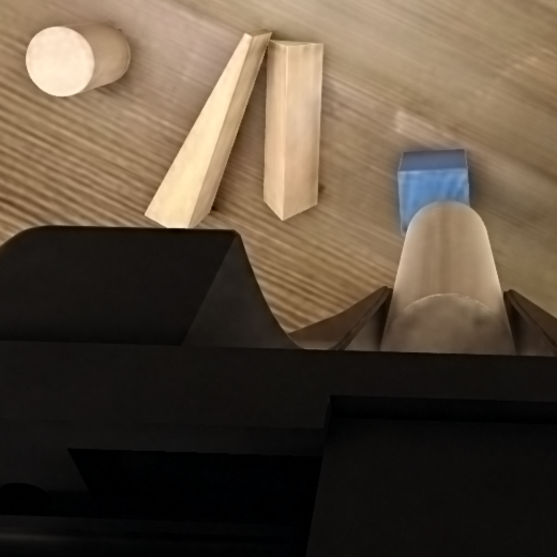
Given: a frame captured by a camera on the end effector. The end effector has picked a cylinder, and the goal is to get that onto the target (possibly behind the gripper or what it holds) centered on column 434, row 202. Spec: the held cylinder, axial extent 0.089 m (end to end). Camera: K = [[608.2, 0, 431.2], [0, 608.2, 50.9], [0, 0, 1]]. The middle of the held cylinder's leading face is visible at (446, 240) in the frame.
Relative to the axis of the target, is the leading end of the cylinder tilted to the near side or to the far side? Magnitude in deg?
7 degrees to the far side
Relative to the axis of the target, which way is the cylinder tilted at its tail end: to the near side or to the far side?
Near side
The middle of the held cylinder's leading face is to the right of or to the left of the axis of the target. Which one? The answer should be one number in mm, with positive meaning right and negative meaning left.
4.9
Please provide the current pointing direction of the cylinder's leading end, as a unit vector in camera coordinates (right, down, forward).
[0.02, 0.02, 1.00]
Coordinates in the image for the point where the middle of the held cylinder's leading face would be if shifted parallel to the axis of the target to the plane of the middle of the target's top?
(446, 203)
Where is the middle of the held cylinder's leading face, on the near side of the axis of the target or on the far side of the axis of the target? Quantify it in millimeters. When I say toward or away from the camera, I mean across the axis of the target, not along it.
0.3 mm to the far side
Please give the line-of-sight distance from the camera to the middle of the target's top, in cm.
26.0 cm
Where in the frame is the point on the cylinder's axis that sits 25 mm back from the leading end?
(446, 263)
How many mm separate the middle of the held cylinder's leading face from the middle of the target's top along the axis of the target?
36.7 mm
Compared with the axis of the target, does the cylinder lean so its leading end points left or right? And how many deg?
0 degrees
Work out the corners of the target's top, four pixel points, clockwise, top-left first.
(397, 170), (468, 167), (471, 234), (401, 237)
